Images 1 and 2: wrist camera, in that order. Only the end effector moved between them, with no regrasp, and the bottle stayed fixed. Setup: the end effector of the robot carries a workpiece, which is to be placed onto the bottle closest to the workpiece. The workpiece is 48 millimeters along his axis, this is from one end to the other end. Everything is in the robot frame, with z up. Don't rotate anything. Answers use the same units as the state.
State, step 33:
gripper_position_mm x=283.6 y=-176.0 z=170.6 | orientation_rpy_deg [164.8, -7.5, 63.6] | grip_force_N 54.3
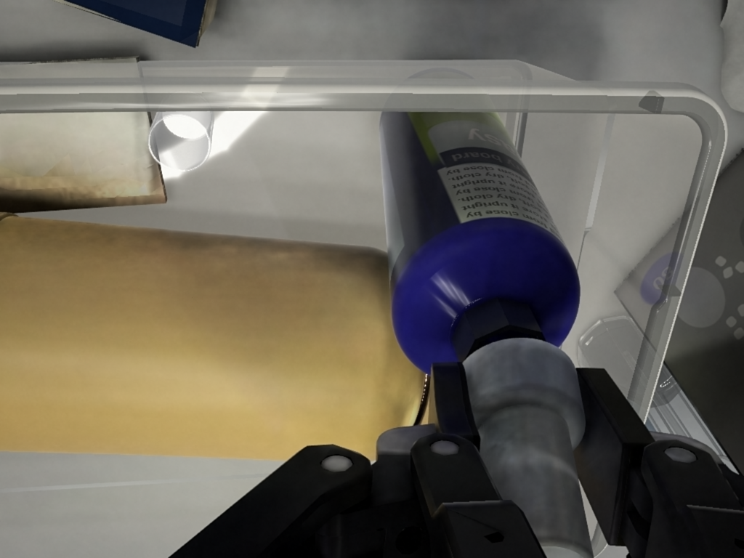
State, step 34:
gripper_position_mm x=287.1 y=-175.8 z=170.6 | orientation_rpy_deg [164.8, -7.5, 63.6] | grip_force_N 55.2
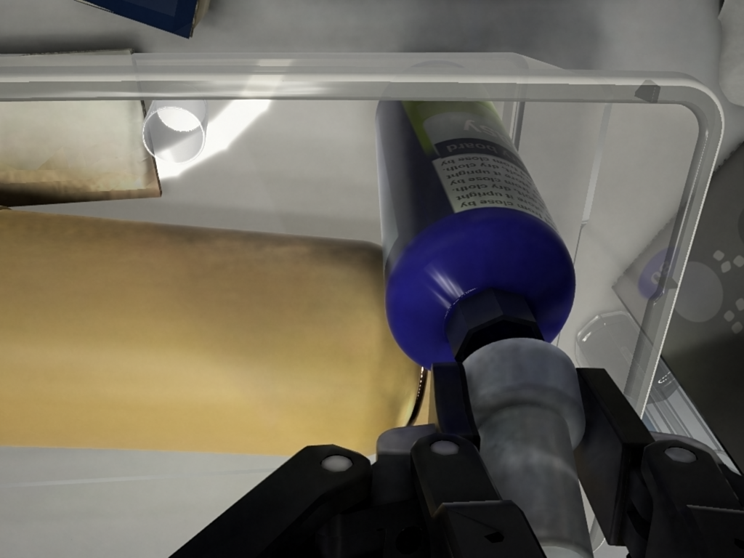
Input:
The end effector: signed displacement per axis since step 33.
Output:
x=3.5 y=0.2 z=0.0

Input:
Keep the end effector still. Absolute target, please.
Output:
x=287.1 y=-175.8 z=170.6
